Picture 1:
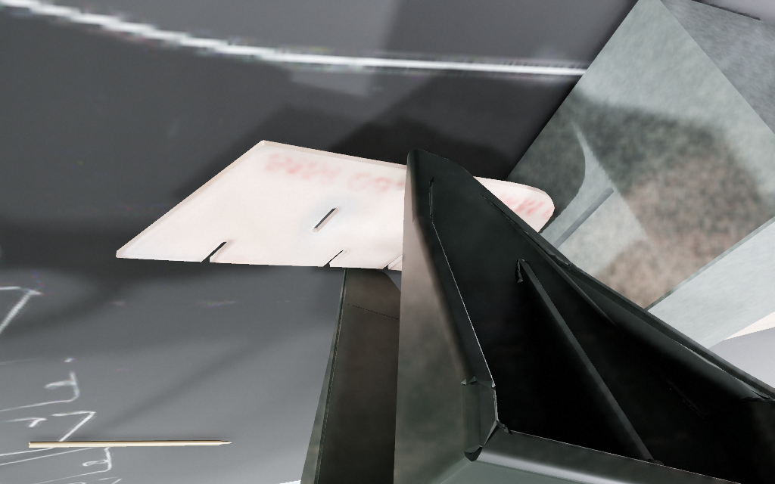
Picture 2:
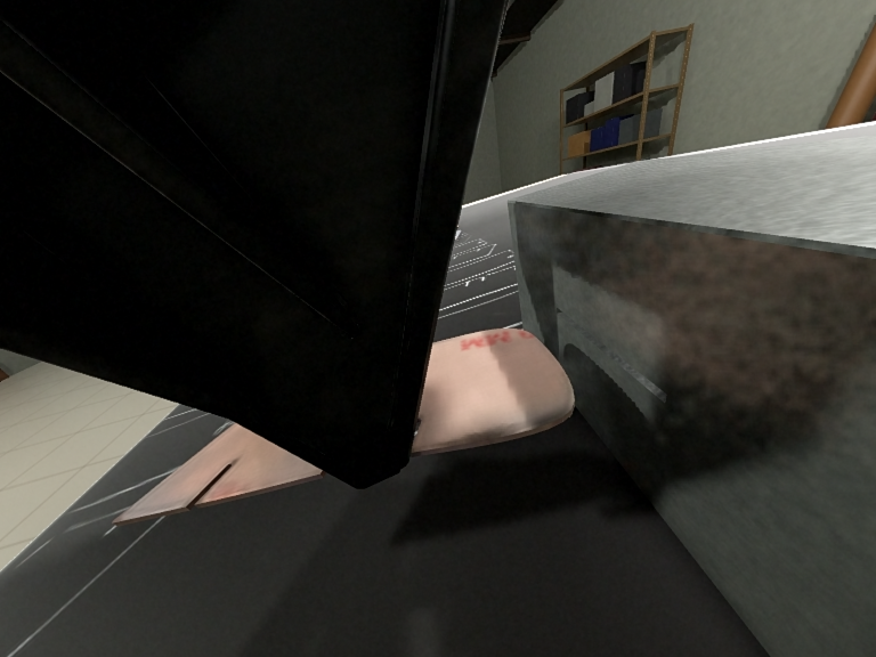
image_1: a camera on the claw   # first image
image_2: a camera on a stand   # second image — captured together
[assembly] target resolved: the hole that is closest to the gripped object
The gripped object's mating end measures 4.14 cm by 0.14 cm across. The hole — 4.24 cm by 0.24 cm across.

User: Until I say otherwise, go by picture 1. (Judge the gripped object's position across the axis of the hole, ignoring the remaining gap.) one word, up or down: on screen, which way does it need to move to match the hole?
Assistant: up
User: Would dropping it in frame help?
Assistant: No
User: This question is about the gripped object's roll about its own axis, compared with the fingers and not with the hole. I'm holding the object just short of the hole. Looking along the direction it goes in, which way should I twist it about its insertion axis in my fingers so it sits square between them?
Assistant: Counterclockwise
